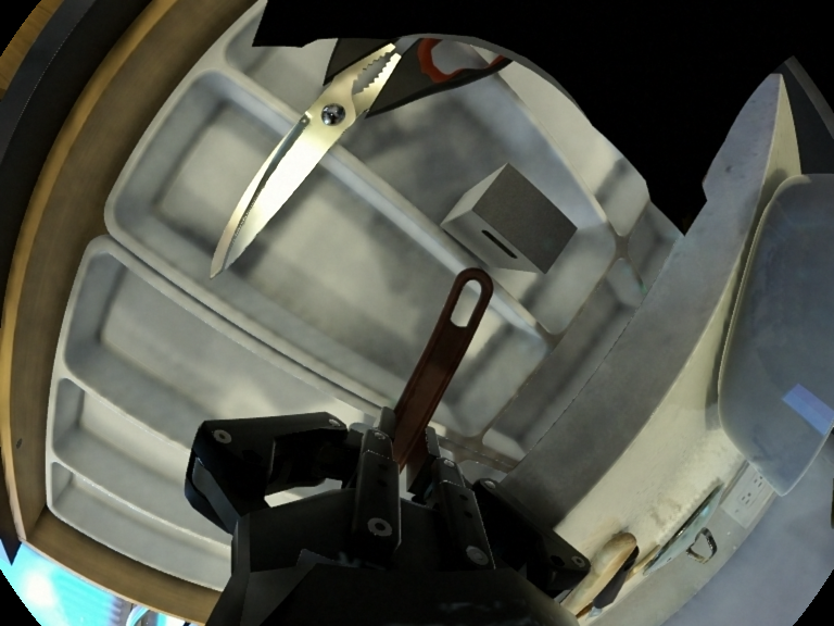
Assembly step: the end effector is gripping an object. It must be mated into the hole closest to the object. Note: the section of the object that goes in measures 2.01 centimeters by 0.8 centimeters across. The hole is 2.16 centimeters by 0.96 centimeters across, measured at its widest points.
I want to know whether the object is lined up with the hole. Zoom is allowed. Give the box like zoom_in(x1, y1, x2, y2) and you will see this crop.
zoom_in(320, 130, 560, 370)
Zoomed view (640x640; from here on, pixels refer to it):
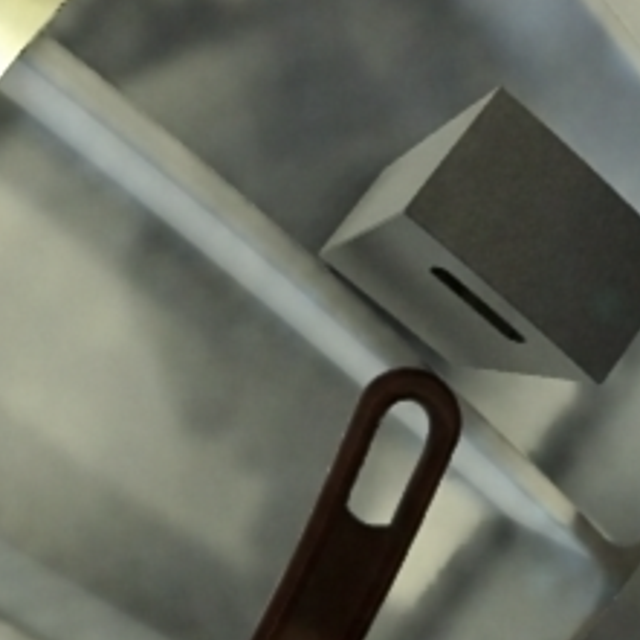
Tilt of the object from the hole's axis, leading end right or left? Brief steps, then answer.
Leading end at (430, 371)
50 mm back along its center line: (314, 621)
If it were straight, that would be at (263, 589)
The difference has a component of 59.9 px right
At about 5.46 px/mm, that's 59.9 / 5.46 = 11.0 mm
Its rear end leans asin(11.0 / 50) = 13° that way, so its leading end points left
Answer: left
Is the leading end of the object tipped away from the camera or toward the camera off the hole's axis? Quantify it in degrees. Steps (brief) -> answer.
If it were straight, the object would be seen about 82° from end-on
It's seen about 82° from end-on
Its rear end leans 82 - 82 = 0°
Answer: 0°
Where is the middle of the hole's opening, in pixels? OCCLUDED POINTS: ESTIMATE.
(478, 305)
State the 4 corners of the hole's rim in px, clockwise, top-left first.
(424, 268), (440, 264), (531, 343), (512, 342)
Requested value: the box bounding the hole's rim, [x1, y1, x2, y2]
[424, 264, 531, 343]
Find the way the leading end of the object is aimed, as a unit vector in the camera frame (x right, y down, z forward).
[0.42, -0.91, -0.05]
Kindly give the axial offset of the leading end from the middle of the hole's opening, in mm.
14.2 mm
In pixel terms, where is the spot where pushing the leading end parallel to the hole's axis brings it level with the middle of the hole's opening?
(475, 311)
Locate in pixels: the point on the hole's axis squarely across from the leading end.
(431, 367)
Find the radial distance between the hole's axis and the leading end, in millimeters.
4.9 mm
